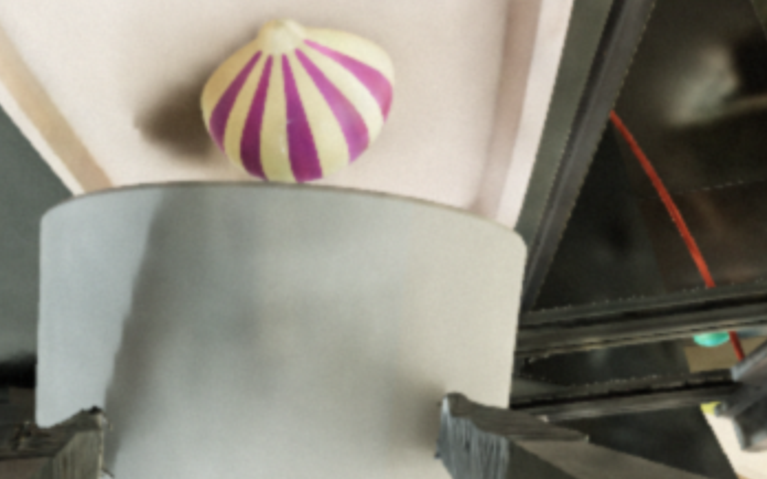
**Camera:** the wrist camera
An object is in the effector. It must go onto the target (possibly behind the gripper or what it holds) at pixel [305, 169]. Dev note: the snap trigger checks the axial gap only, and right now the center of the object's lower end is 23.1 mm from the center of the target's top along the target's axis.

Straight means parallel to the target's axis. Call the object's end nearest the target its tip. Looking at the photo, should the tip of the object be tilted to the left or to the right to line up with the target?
To the left.
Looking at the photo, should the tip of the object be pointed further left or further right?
It should be pointed further left.
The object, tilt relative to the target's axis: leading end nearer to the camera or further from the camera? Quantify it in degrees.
15° nearer
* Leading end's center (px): (276, 243)
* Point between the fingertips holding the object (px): (270, 420)
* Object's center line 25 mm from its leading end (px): (270, 335)
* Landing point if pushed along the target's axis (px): (268, 171)
